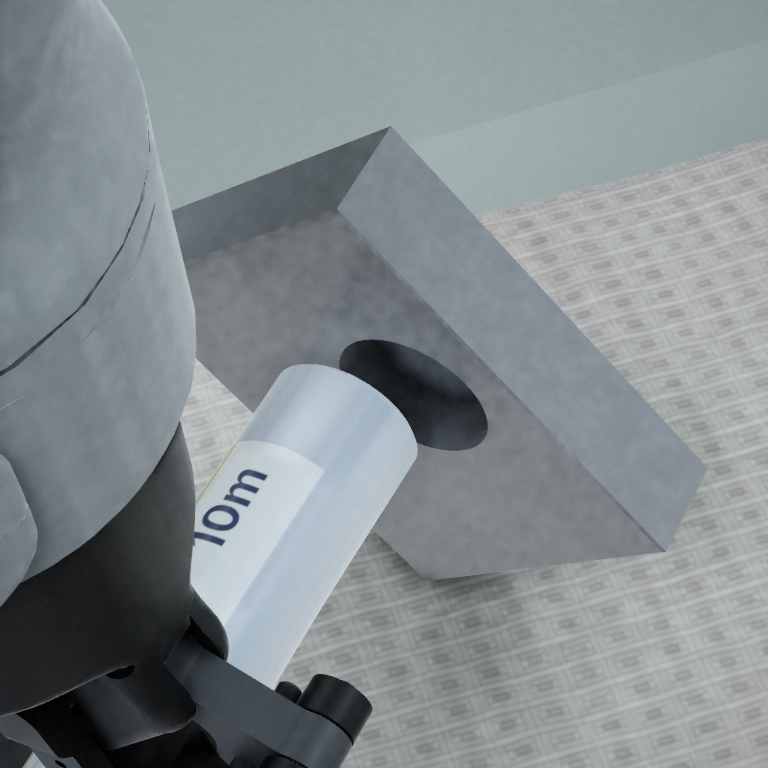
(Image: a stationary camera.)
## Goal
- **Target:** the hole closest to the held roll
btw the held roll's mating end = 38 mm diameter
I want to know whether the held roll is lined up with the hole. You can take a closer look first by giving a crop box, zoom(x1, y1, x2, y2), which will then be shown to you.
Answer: zoom(120, 240, 550, 670)
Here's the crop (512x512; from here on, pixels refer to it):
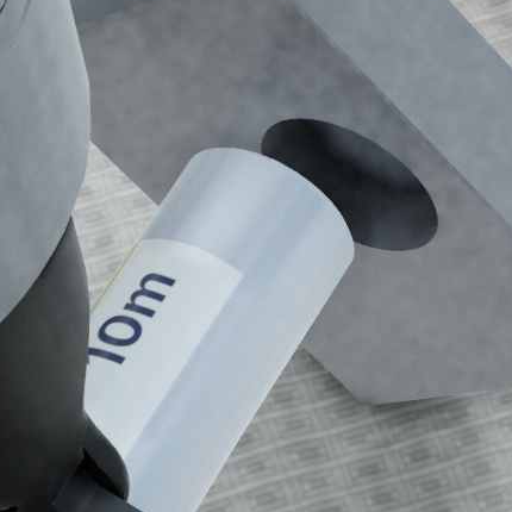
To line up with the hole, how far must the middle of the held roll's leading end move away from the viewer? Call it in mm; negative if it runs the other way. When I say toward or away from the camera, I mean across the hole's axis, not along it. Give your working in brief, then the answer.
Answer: Leading end at [273, 207], hole at [348, 186]
Gap along the axis ≈ 8.0 mm
Pushed straight in, it lands at [291, 177]
Its miss has a component of 22.2 px away from the viewer
Scale that way ≈ 2.47 px/mm
Offset = 22.2 / 2.47 = 9.0 mm
Answer: -9.0
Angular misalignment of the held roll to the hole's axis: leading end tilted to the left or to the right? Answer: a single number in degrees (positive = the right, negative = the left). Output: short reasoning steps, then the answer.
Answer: Leading end at [273, 207]
50 mm back along its center line: [148, 402]
If it were straight, that would be at [152, 404]
The difference has a component of 4.3 px to the left
At about 5.27 px/mm, that's 4.3 / 5.27 = 0.8 mm
Its back end leans asin(0.8 / 50) = 1° that way, so its leading end points to the right
Answer: 1
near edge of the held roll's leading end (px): [296, 166]
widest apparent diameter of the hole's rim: 198 px
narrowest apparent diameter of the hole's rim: 98 px
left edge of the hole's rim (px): [263, 134]
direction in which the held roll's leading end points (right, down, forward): [0.47, -0.74, 0.49]
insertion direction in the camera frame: [0.45, -0.74, 0.50]
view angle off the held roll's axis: 62°
